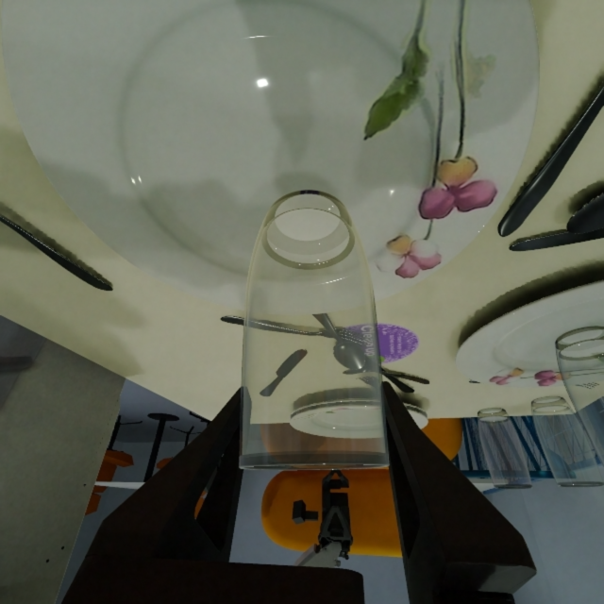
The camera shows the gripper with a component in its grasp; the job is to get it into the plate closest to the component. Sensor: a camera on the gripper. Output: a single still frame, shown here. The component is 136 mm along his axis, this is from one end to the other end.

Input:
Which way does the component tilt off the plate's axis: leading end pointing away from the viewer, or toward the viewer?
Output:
Toward
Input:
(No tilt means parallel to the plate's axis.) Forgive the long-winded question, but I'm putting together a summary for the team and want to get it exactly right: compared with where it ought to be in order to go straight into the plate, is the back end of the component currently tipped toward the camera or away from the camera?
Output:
Away
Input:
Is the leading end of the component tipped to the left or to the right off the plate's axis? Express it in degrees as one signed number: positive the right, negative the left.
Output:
-3
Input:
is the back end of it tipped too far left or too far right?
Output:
right
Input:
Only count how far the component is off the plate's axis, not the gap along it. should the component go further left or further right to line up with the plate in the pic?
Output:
further left
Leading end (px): (307, 219)
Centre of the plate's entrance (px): (278, 206)
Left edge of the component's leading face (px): (267, 217)
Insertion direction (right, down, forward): [0.03, -0.84, 0.55]
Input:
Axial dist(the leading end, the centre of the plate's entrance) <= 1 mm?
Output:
No
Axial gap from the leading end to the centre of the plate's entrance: 9 mm
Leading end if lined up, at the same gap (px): (277, 216)
